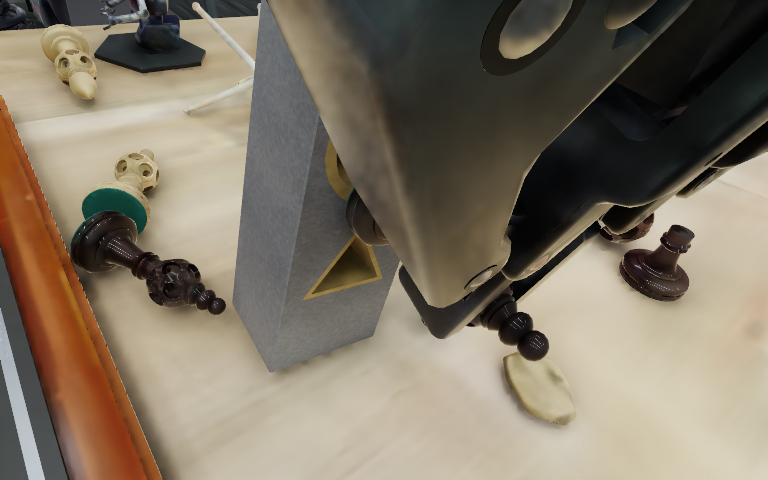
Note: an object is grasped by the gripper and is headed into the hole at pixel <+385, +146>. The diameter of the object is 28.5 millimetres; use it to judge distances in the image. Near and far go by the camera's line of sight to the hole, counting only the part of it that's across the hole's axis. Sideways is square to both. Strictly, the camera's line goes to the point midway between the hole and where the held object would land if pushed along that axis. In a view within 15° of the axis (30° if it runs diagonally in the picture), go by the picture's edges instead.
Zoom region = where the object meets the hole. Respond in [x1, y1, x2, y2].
[280, 10, 670, 400]
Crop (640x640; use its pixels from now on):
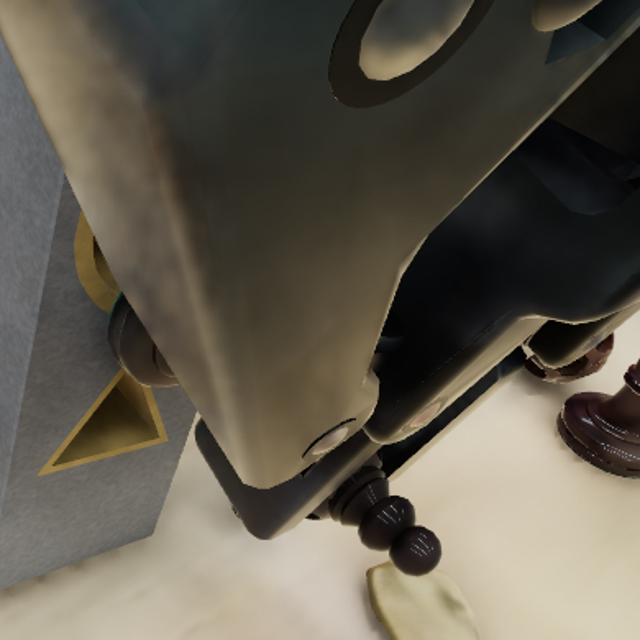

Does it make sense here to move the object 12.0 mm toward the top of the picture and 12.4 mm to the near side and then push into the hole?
Yes. It's already straight, so go ahead.
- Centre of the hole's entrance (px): [172, 223]
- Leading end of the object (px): [167, 307]
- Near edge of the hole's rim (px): [122, 172]
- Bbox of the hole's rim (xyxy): [93, 134, 244, 301]
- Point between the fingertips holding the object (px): [293, 463]
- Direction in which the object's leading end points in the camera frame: [-0.55, -0.61, 0.58]
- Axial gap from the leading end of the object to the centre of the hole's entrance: 2.0 mm
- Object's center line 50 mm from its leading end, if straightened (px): [346, 482]
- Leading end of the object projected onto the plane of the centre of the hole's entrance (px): [162, 301]
